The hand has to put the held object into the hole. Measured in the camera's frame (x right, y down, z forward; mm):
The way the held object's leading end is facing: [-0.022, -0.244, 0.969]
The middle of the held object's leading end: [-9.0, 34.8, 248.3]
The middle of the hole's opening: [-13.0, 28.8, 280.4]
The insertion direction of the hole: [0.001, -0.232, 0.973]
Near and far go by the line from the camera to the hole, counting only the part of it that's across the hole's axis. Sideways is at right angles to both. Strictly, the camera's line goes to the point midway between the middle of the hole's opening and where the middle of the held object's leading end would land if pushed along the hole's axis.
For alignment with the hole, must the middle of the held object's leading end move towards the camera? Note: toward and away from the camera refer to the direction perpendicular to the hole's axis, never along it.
no

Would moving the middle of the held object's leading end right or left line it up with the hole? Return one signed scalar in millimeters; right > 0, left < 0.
-3.8

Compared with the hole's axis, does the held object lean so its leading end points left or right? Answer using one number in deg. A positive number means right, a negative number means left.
-1.4

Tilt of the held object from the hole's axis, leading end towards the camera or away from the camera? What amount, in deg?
towards, 0.6 deg
